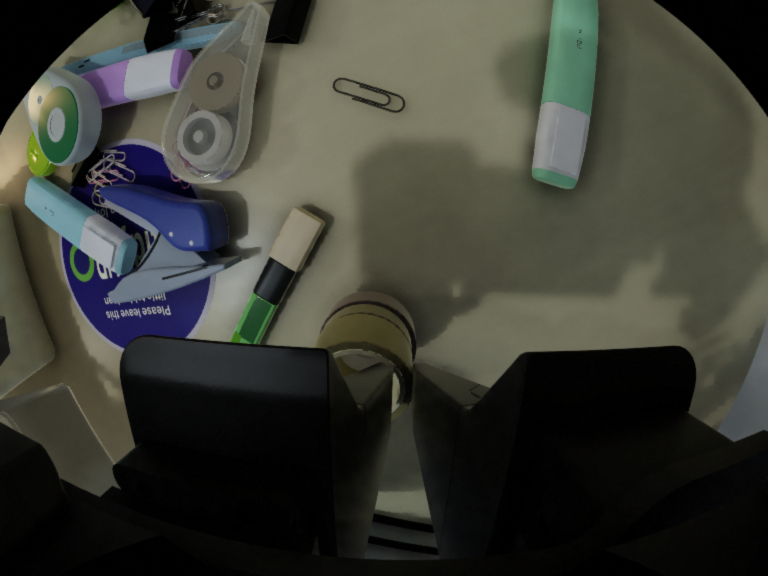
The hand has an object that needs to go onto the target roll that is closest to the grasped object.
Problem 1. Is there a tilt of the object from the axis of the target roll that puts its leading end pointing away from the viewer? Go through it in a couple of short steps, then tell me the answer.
If it were straight, the object would be seen about 27° from end-on
It's seen about 33° from end-on
Its tail end leans 33 - 27 = 6° away from the viewer, so its leading end points toward the viewer
Answer: no
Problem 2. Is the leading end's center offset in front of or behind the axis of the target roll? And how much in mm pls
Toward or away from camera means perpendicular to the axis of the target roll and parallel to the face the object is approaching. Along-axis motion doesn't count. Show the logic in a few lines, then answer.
Leading end at [362, 357], target roll at [363, 359]
Gap along the axis ≈ 14.5 mm
Pushed straight on, it lands at [365, 340]
Its miss has a component of 19.0 px toward the viewer
Scale that way ≈ 2.37 px/mm
Offset = 19.0 / 2.37 = 8.0 mm
Answer: in front, 8.0 mm
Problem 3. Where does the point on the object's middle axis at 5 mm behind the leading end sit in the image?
[361, 365]
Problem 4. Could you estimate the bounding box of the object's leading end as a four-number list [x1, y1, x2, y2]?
[314, 313, 411, 395]
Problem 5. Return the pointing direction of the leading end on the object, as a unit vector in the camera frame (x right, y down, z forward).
[0.03, -0.37, 0.93]
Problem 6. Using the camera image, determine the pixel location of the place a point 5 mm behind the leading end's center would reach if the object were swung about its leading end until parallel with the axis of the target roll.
[361, 363]
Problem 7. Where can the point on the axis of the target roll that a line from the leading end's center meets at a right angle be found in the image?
[359, 377]
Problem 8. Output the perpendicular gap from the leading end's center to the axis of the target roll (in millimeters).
8.0 mm
